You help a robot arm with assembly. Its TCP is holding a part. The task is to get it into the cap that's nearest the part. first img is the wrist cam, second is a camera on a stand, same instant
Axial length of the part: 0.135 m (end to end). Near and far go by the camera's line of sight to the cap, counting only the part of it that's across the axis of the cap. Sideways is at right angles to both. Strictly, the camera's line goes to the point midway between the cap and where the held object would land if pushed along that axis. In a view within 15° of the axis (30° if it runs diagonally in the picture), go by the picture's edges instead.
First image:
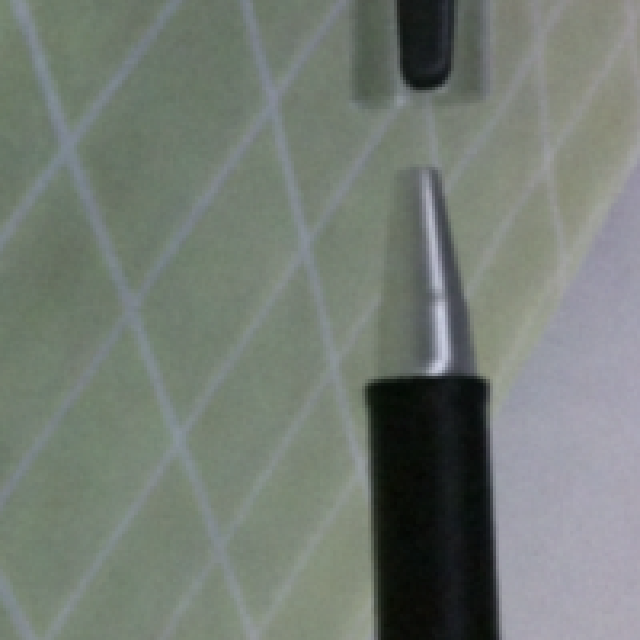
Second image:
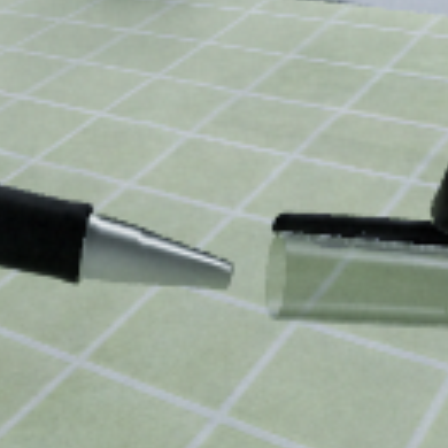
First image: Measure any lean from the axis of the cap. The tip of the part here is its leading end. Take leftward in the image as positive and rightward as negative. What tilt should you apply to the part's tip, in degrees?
-2°
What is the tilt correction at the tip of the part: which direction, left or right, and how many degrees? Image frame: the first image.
Right, 2°
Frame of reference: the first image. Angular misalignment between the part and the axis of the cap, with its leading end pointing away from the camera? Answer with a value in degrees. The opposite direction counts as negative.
9
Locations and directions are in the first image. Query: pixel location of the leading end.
[415, 170]
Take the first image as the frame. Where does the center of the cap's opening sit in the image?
[419, 101]
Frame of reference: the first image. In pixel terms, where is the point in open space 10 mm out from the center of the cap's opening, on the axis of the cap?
[421, 240]
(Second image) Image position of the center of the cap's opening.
[275, 276]
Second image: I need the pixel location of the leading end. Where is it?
[230, 276]
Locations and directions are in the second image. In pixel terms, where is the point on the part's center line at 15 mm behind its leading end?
[89, 245]
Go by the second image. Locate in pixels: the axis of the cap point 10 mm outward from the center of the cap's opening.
[184, 269]
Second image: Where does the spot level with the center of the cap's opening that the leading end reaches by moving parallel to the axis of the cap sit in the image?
[274, 279]
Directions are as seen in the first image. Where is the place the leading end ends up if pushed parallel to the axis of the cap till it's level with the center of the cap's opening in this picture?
[414, 102]
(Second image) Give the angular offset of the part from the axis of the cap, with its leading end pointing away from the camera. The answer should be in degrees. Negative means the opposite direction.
-3
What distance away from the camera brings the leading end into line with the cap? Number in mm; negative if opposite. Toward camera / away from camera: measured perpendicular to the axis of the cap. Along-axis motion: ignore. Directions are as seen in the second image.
-0.2
